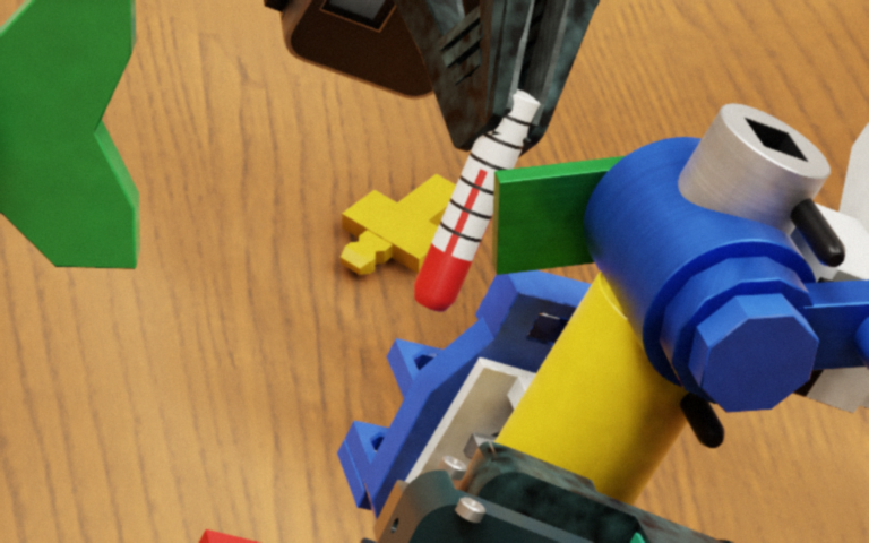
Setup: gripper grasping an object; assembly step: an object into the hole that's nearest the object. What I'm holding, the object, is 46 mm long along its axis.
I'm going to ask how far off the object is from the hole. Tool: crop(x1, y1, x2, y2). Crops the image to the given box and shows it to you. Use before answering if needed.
crop(220, 130, 530, 440)
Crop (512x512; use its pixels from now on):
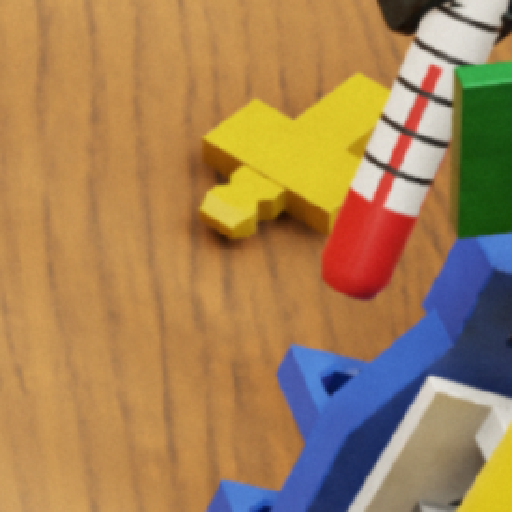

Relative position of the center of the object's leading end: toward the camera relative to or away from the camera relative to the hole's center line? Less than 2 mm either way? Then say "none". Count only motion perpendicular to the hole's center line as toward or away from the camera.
Away

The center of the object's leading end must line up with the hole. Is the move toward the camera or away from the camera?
Toward

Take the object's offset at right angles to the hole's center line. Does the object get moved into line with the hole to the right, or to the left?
right

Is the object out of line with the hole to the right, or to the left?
left

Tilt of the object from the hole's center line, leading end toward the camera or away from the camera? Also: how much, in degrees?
13° toward

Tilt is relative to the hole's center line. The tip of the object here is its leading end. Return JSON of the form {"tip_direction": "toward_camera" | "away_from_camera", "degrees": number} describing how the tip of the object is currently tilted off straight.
{"tip_direction": "toward_camera", "degrees": 13}
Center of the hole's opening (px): (361, 393)
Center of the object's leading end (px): (346, 289)
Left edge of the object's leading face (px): (316, 276)
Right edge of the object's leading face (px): (376, 302)
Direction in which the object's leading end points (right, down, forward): [-0.39, 0.90, 0.21]
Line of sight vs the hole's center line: 63°
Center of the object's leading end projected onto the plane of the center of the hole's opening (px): (311, 354)
